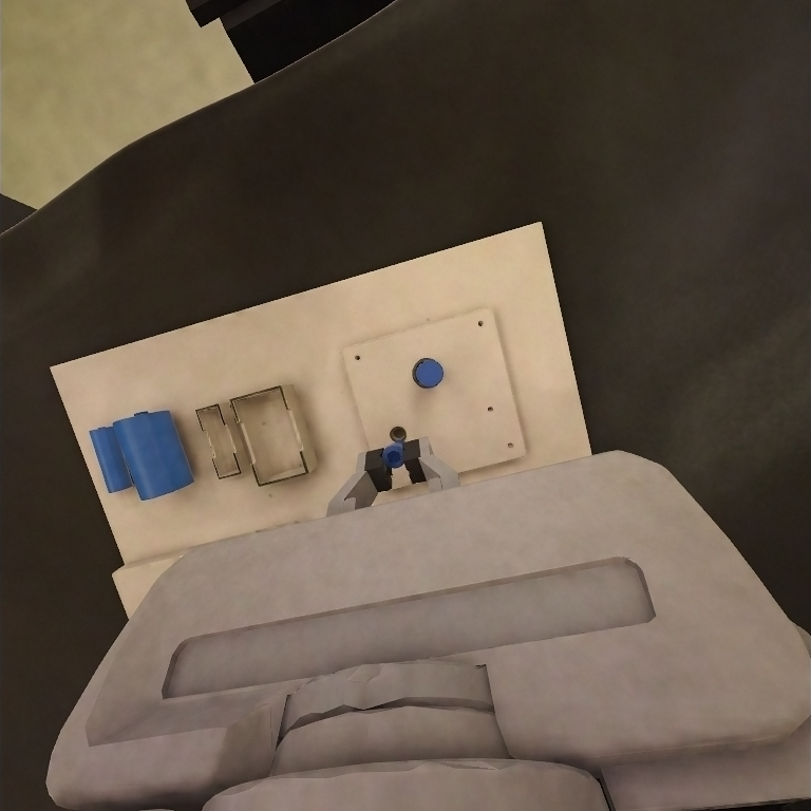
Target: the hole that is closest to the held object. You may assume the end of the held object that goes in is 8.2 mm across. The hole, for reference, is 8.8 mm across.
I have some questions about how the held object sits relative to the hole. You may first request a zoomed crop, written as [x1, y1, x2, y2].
[330, 380, 440, 490]
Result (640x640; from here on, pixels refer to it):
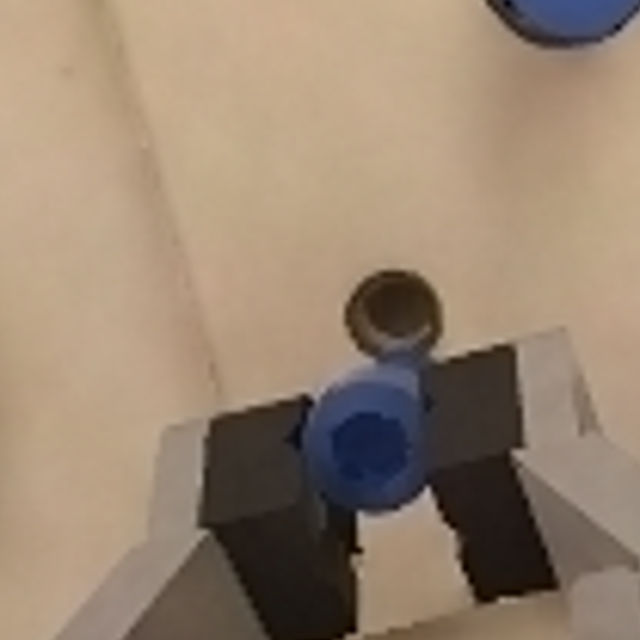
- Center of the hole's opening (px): (394, 317)
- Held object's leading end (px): (407, 383)
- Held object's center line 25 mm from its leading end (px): (373, 439)
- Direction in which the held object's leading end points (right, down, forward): [0.11, -0.08, 0.99]
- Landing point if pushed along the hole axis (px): (420, 323)
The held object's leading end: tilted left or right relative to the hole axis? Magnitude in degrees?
Right, 4°
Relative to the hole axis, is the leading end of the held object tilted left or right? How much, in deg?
Right, 4°
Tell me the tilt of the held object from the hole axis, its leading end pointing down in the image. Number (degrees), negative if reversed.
1
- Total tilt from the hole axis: 5°
